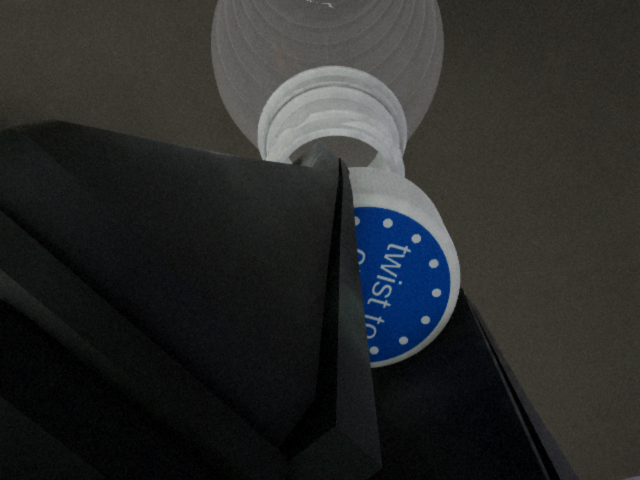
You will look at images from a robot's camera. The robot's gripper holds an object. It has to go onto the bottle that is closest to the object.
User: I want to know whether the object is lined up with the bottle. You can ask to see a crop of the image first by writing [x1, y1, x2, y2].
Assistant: [200, 100, 530, 430]
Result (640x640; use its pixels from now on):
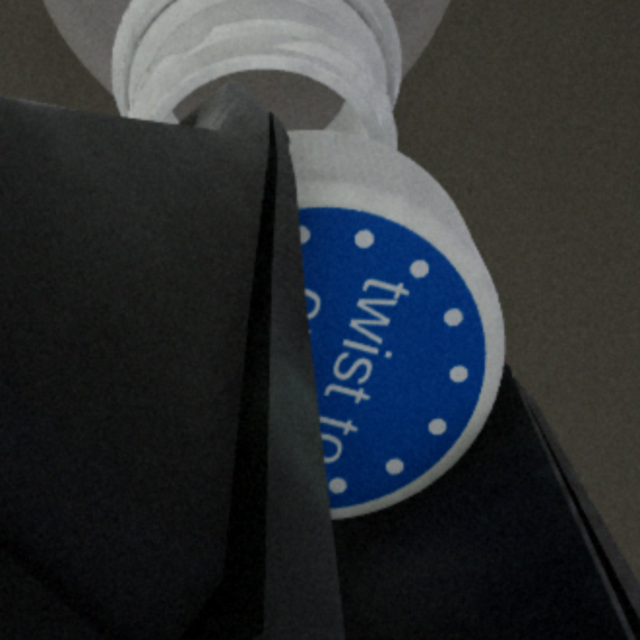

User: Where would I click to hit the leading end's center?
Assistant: [309, 292]

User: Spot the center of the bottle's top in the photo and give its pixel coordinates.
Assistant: [262, 170]

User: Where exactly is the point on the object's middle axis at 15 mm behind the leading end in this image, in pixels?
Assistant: [319, 362]

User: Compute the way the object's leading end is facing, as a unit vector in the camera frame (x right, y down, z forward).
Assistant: [0.00, -0.35, 0.94]

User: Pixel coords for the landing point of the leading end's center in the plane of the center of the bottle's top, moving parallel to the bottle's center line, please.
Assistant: [298, 201]

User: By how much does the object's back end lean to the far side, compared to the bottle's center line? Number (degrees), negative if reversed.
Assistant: -16

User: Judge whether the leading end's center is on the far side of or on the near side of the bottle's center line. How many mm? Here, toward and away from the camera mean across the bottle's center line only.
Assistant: Far side, 4.1 mm
